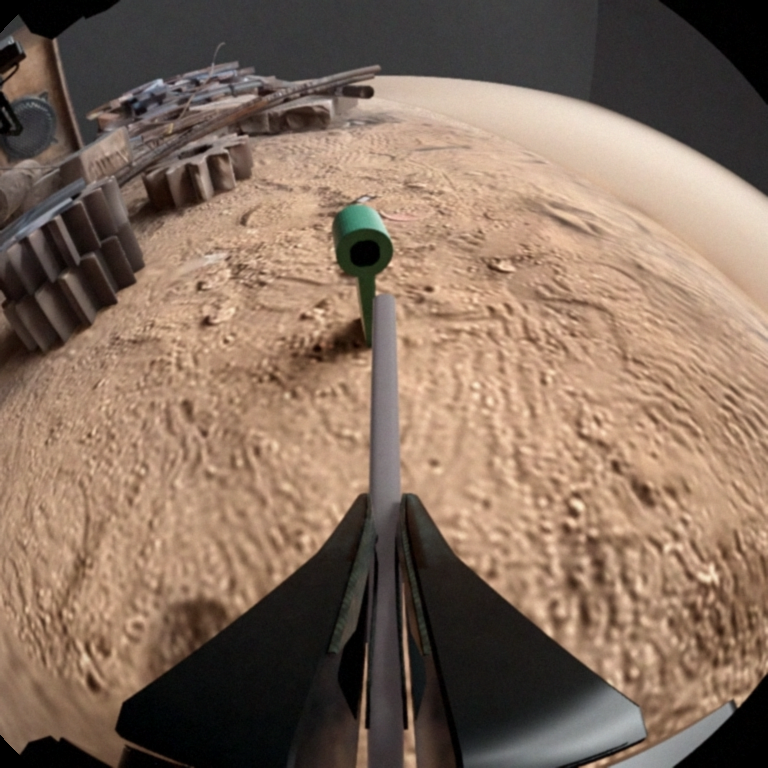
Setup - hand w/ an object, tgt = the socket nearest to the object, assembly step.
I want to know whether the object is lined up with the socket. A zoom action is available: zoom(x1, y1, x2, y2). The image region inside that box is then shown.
zoom(300, 210, 450, 360)
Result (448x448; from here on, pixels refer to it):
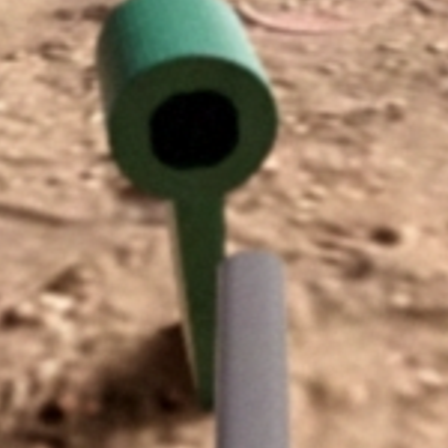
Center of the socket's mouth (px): [194, 130]
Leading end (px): [252, 275]
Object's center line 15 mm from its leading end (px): [252, 350]
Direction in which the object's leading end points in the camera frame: [0.00, -0.82, 0.58]
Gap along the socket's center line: 38.5 mm
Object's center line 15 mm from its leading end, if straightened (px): [273, 341]
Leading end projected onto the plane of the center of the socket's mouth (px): [209, 145]

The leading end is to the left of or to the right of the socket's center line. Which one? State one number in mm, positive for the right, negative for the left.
1.7

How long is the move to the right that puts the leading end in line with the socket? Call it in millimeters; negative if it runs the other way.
-1.7

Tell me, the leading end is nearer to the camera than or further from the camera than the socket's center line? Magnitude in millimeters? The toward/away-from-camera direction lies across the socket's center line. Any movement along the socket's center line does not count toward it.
3.7 mm further

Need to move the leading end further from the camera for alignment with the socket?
No

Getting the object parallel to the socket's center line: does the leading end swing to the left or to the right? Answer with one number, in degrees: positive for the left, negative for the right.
11.5
